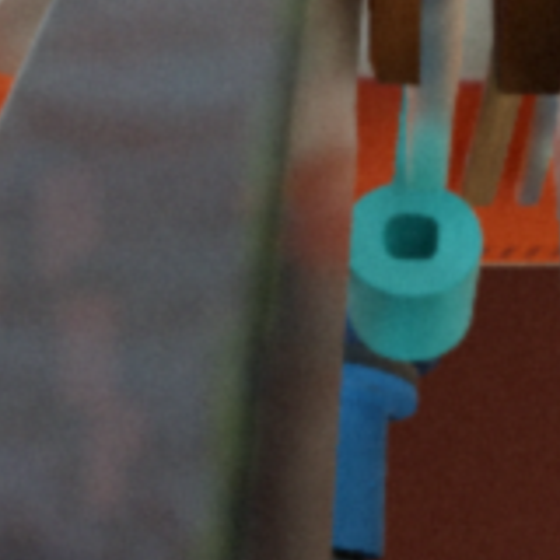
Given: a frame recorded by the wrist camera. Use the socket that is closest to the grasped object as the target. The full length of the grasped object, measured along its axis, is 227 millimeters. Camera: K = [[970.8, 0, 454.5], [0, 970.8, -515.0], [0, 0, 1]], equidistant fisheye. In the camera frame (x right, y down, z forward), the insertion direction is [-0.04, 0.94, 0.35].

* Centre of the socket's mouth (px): [411, 236]
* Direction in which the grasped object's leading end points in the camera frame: [-0.05, 0.90, 0.42]
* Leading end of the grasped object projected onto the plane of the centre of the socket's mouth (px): [425, 195]
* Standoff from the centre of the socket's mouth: 5.4 mm
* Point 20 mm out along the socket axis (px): [412, 168]
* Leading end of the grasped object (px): [426, 177]
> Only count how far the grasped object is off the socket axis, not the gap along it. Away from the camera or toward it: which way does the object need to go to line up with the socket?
toward
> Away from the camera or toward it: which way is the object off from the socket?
away
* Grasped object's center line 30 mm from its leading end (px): [433, 69]
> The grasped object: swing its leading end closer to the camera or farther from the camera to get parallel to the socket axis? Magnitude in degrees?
Closer, 4.8 degrees
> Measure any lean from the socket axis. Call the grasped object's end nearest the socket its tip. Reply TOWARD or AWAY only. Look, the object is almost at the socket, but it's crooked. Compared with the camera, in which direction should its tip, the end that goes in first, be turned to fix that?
TOWARD
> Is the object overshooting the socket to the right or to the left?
right
